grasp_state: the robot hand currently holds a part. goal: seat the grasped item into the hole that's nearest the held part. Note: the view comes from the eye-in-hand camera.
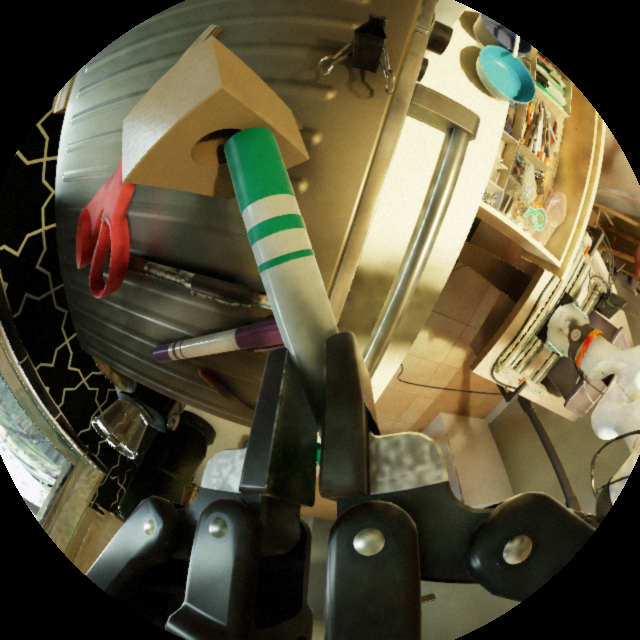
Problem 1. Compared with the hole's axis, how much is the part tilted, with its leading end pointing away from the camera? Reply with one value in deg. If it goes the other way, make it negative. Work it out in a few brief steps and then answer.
If it were straight, the part would be seen about 54° from end-on
It's seen about 54° from end-on
Its tail end leans 54 - 54 = 0°
Final answer: 0
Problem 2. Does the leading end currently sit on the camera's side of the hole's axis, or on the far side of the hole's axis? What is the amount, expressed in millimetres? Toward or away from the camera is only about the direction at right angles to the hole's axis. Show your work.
Leading end at (249, 142), hole at (221, 148)
Gap along the axis ≈ 0.3 mm
Pushed straight in, it lands at (249, 142)
Its miss has a component of 1.8 px away from the camera
Scale that way ≈ 1.92 px/mm
Offset = 1.8 / 1.92 = 0.9 mm
Final answer: far side, 0.9 mm
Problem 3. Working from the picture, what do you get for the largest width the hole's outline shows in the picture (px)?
63 px
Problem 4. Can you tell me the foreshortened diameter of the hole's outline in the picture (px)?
33 px
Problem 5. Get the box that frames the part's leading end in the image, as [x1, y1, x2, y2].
[224, 126, 273, 157]
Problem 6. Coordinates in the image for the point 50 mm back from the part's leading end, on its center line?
(302, 311)
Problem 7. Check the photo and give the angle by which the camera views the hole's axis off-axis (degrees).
54 degrees
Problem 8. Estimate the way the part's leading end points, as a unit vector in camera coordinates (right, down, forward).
[-0.31, -0.94, -0.16]
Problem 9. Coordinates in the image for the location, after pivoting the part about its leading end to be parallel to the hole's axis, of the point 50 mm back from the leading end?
(299, 311)
